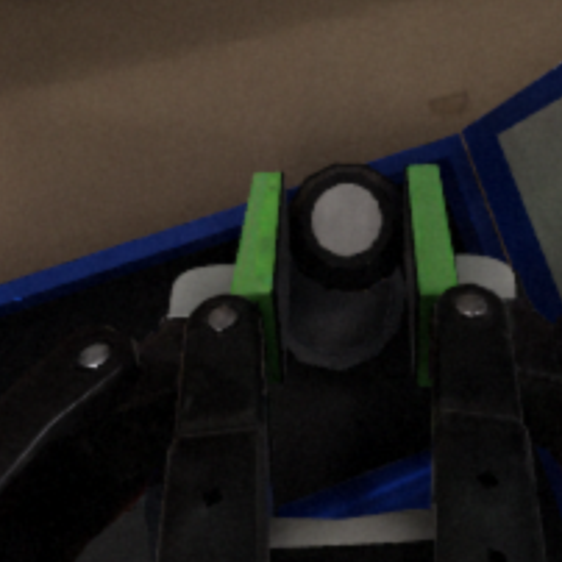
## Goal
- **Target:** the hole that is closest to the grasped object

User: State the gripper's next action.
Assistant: Swing the grasped object's tail end 3° toward the bottom of the picture, pivoting on its leading end. Move the grasped object 4 mm to the left and 15 mm toward the bottom of the picture. Then push it straight in.
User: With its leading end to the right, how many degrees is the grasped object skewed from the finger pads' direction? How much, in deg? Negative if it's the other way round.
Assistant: 0
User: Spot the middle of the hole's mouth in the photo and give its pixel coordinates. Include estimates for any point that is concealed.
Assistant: (335, 292)
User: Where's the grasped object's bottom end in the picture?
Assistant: (348, 232)
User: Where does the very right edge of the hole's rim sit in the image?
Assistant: (392, 292)
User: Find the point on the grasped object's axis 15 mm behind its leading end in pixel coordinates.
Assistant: (347, 225)
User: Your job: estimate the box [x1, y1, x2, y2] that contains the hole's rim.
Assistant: [278, 233, 391, 354]
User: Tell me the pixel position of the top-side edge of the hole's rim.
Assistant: (336, 232)
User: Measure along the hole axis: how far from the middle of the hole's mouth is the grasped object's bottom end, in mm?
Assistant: Hard to tell from nearly end-on: probably 14 to 36 mm. A side view would settle it.
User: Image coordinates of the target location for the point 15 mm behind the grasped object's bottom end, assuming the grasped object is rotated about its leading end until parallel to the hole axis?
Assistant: (347, 229)
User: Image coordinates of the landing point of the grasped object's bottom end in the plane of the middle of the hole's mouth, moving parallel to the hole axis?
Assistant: (351, 236)
